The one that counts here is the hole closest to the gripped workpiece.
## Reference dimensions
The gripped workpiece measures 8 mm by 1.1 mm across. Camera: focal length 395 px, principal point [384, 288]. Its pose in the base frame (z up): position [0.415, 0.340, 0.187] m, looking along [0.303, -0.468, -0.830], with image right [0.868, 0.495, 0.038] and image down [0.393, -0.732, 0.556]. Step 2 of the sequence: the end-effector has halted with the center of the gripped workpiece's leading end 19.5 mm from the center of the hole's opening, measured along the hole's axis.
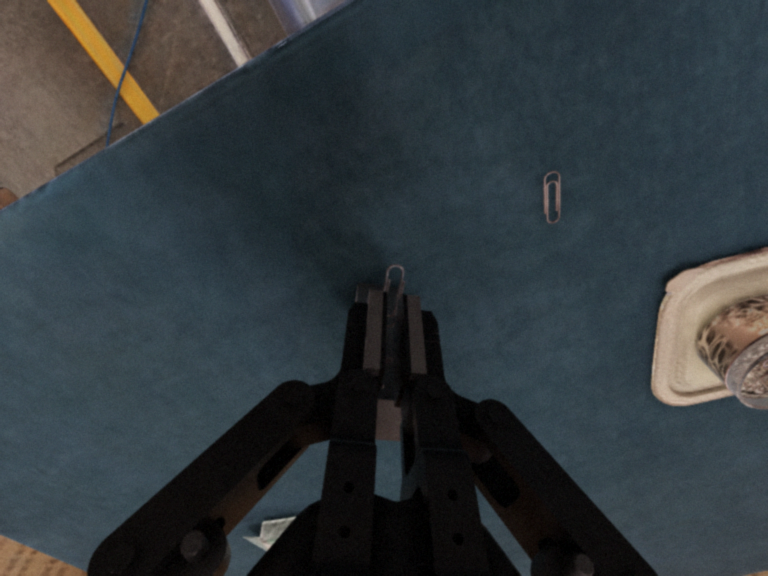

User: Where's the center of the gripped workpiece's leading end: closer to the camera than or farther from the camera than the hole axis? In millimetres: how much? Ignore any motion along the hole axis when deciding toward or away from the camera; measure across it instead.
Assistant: Closer, 2.1 mm
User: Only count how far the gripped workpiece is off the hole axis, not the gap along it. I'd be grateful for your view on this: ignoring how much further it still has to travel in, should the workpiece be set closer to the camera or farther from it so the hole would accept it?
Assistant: farther
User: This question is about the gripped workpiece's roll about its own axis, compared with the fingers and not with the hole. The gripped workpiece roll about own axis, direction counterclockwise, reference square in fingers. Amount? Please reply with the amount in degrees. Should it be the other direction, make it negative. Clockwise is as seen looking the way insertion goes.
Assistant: 1
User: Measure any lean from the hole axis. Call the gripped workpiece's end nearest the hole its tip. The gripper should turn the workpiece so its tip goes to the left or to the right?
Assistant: So the tip goes to the left.
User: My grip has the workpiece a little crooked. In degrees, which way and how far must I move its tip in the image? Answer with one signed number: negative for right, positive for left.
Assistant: 2°
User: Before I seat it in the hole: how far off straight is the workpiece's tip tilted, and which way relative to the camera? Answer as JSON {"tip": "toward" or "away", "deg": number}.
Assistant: {"tip": "toward", "deg": 8}
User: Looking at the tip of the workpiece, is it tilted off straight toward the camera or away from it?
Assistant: Toward
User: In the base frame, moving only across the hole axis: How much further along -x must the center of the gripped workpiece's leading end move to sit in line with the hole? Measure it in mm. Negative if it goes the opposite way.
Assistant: -0.3
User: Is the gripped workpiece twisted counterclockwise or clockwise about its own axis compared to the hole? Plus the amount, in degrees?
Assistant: Counterclockwise, 1°
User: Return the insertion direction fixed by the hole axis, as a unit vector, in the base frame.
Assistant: [0.34, -0.94, 0.00]
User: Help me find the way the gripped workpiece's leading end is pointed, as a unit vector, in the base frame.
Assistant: [0.35, -0.92, 0.14]
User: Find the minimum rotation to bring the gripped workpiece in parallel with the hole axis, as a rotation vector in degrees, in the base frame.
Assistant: [8, 3, -1]
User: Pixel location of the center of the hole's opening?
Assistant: [379, 358]
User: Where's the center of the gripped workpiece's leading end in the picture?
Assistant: [386, 327]
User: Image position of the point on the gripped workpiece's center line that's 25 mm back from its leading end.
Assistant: [396, 272]
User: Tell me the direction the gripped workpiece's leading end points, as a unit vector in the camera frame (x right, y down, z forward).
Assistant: [-0.15, 0.90, 0.42]
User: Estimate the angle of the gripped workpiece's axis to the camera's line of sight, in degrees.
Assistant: 59°
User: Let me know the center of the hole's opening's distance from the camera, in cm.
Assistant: 17.7 cm
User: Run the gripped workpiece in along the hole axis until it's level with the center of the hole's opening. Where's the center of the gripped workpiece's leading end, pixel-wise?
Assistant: [379, 362]
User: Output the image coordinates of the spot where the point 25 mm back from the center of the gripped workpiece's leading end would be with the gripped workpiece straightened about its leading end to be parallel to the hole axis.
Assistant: [398, 276]
